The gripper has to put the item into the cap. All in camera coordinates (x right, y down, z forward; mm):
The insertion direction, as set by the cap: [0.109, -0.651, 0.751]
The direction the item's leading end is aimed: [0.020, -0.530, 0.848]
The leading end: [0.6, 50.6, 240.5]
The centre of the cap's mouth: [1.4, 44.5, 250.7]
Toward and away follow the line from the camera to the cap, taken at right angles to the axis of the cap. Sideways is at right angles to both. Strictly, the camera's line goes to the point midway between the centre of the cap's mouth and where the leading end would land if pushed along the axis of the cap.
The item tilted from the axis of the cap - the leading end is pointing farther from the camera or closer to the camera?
farther
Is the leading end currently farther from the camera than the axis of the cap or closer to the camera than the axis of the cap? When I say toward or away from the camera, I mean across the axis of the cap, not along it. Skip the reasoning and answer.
closer
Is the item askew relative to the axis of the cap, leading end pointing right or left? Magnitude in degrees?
left, 4°
